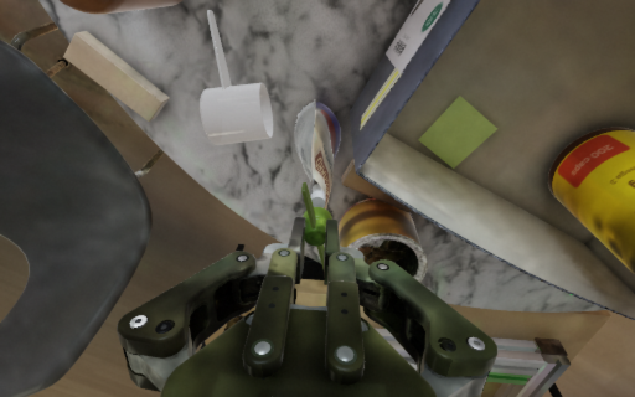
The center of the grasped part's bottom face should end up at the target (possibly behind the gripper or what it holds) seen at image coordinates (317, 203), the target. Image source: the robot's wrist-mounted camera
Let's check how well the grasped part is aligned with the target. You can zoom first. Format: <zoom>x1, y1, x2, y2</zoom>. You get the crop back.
<zoom>250, 150, 380, 280</zoom>
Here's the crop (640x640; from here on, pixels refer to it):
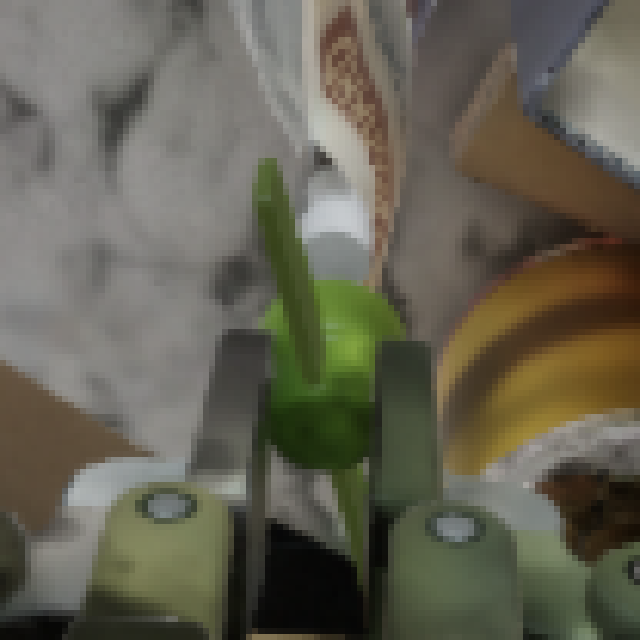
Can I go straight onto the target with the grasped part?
Not yet. Move the grasped part 4.5 mm nearer to the camera. Then push it straight on.
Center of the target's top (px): (333, 262)
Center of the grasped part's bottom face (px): (332, 326)
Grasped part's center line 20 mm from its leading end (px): (325, 433)
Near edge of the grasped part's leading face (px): (336, 271)
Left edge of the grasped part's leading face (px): (263, 321)
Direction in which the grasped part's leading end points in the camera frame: [0.04, -0.58, 0.82]
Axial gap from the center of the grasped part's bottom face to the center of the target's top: 7.5 mm
